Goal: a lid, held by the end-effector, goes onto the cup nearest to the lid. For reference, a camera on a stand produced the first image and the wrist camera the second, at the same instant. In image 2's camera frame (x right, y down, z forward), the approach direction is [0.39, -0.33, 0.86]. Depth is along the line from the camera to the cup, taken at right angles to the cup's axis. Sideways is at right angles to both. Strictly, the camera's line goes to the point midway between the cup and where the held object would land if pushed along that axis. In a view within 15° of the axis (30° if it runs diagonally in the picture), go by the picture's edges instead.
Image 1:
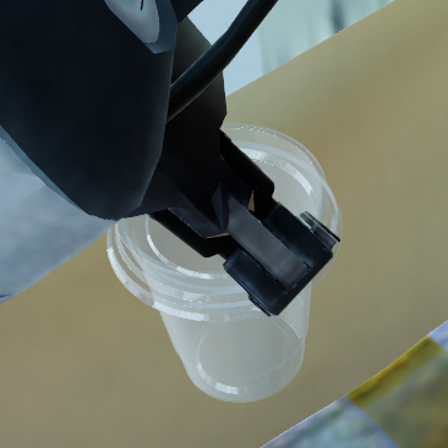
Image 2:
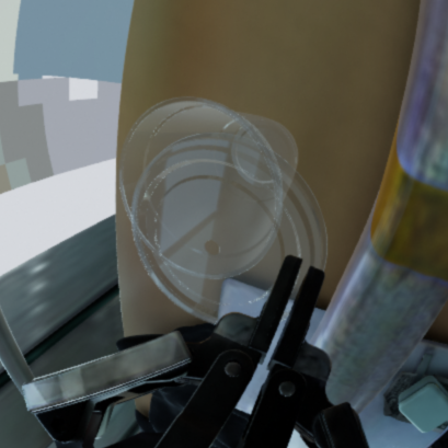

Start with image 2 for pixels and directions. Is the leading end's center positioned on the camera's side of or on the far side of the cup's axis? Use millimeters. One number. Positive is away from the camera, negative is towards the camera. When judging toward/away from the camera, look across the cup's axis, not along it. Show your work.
Image 2: leading end at [219, 240], cup at [187, 195]
Image 1: leading end at [224, 230], cup at [219, 195]
Let g be the gap along the axis, d the offset away from image 2's camera, and s the offset downward in image 2
s ≈ 25.4 mm
In image 2 it looks -2.7 mm out along the axis: 0.62 g + 0.78 d - 0.11 s = -2.7
In image 1 it looks -0.2 mm across the axis (right is positive): -0.99 d - 0.16 s = -0.2
Solving: g = 5.1 mm, d = -3.9 mm
Answer: -3.9
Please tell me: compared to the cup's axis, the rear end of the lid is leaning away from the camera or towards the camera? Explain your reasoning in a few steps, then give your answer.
If it were straight, the lid would be seen about 38° from end-on
It's seen about 36° from end-on
Its rear end leans 38 - 36 = 2° towards the camera, so its leading end points away from the camera
Answer: towards
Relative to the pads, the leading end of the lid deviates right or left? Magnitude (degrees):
0 deg
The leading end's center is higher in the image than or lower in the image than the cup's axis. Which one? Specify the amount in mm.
25.4 mm lower
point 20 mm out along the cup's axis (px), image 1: [213, 161]
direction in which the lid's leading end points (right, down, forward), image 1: [0.06, 0.72, 0.69]
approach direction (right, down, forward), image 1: [0.09, 0.72, 0.68]
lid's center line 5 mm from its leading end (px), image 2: [214, 244]
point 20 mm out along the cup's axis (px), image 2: [161, 209]
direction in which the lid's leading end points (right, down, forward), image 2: [0.36, -0.33, 0.87]
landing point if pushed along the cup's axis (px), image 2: [224, 235]
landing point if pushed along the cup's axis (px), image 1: [225, 238]
